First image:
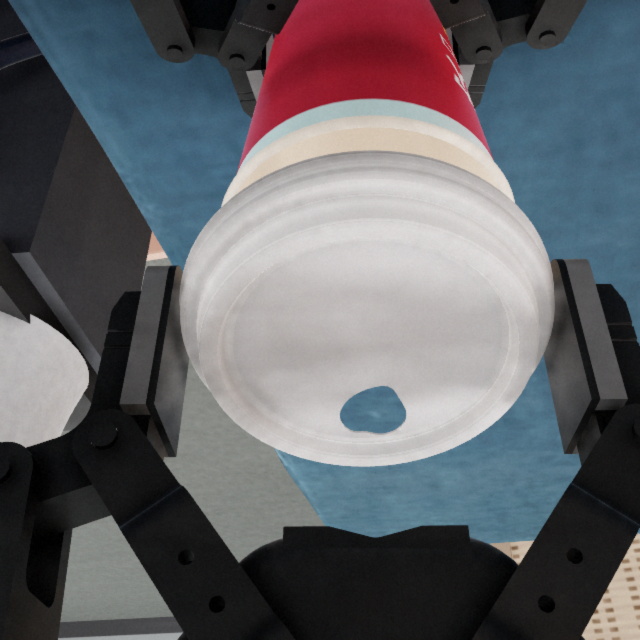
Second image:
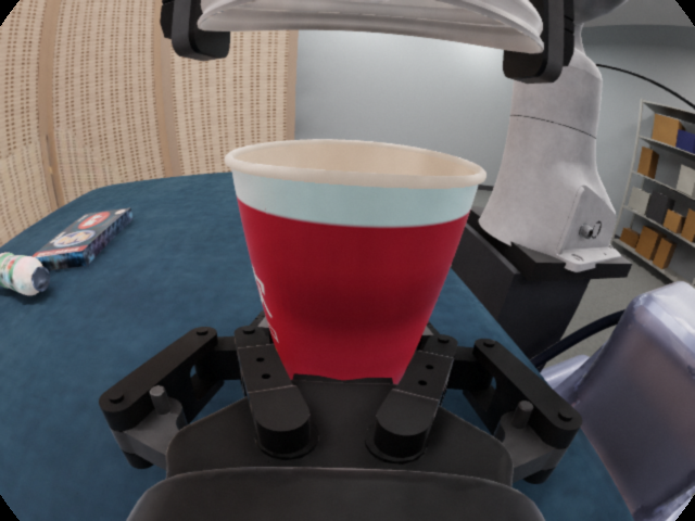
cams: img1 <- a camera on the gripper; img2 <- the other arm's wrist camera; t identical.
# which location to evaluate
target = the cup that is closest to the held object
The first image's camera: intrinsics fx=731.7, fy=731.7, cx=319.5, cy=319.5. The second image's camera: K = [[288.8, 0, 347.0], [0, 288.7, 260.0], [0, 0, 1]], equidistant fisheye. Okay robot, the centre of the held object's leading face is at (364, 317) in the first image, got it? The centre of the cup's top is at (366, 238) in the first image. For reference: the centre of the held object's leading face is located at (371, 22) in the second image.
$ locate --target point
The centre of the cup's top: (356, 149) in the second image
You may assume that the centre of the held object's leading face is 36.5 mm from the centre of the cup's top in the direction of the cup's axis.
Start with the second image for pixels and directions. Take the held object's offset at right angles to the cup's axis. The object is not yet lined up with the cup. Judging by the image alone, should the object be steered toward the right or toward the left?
Toward the left
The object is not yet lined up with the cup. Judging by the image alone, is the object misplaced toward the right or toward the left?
Toward the right
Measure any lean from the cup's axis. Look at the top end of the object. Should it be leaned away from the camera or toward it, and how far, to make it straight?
Away from the camera, 13 degrees
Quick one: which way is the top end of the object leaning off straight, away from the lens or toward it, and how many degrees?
Toward the lens, 13°
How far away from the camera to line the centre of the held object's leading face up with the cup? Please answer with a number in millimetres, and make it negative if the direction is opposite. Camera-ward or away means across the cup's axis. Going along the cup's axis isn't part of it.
14.3
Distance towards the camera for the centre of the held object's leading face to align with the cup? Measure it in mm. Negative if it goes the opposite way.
-14.3
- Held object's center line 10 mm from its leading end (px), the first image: (366, 347)
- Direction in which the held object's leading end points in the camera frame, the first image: [0.01, -0.65, 0.76]
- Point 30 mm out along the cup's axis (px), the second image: (361, 55)
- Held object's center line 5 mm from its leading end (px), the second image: (372, 4)
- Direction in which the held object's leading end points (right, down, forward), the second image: [-0.04, 0.75, 0.66]
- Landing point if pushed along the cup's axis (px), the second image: (363, 155)
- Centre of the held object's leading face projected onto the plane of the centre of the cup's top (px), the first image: (360, 201)
